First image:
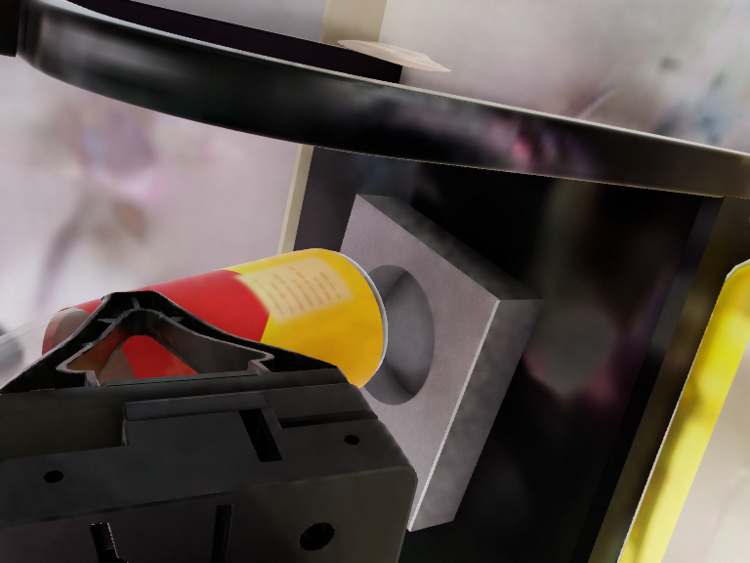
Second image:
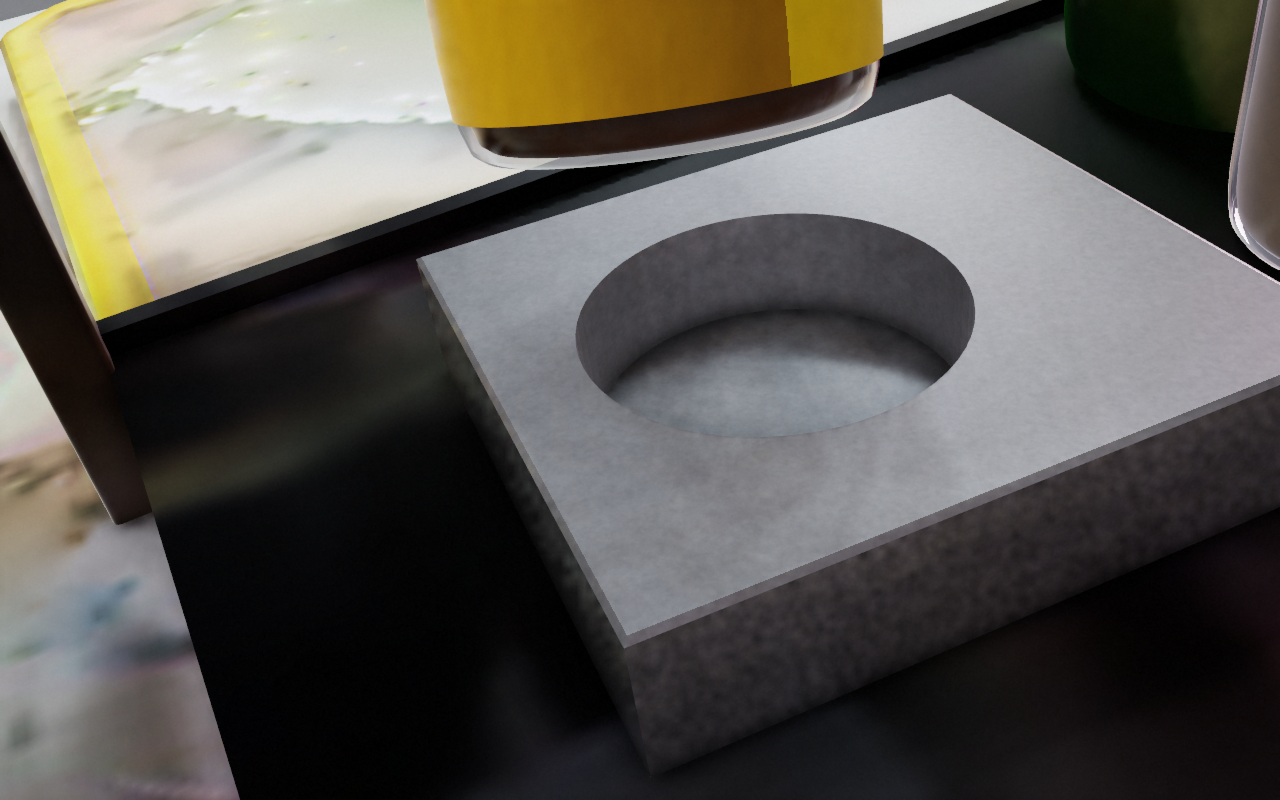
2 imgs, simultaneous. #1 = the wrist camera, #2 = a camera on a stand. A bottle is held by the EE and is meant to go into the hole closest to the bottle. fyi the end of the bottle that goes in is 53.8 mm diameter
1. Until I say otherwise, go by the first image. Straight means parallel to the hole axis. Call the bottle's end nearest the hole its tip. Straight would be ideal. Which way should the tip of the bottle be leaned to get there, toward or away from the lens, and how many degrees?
Toward the lens, 11°
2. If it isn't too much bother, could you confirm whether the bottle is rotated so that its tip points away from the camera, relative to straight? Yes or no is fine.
Yes
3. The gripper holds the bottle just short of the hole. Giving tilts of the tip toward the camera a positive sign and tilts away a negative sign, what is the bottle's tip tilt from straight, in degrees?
-11°
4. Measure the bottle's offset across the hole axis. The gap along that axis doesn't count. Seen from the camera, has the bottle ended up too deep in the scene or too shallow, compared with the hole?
Too shallow
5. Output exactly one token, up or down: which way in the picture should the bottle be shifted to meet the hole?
down
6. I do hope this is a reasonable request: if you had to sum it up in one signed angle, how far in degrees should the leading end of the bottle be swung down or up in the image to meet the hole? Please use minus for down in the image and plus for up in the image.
-13°
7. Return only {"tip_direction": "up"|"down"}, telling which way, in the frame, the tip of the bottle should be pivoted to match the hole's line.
{"tip_direction": "down"}
